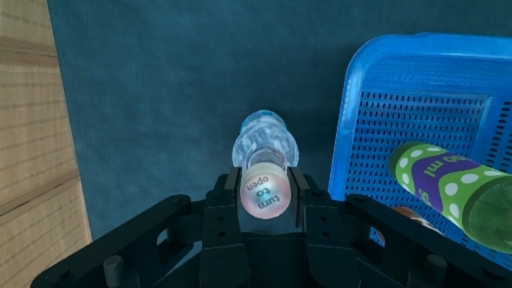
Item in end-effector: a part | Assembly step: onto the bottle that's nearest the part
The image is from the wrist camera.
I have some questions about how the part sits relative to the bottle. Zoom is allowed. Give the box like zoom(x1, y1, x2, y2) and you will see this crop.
zoom(220, 140, 320, 240)
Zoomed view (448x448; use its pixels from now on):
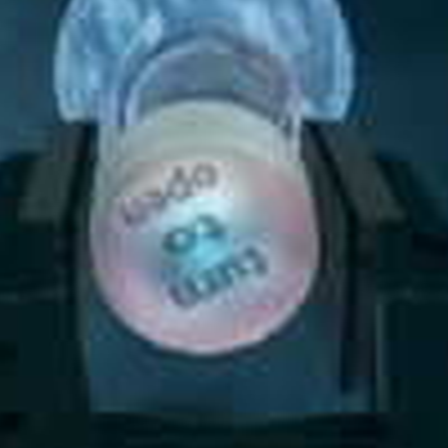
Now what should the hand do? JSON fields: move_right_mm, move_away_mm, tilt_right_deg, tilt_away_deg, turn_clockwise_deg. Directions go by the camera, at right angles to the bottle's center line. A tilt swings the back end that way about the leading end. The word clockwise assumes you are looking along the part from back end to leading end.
{"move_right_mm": 1.9, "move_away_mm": 2.0, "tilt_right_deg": -1, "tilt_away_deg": 1, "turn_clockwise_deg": 0}
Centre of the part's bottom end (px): [200, 201]
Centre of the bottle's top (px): [209, 149]
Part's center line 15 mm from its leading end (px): [204, 248]
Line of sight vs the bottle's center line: 21.2 degrees
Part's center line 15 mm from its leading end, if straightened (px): [202, 249]
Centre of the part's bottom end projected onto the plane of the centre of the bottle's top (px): [197, 139]
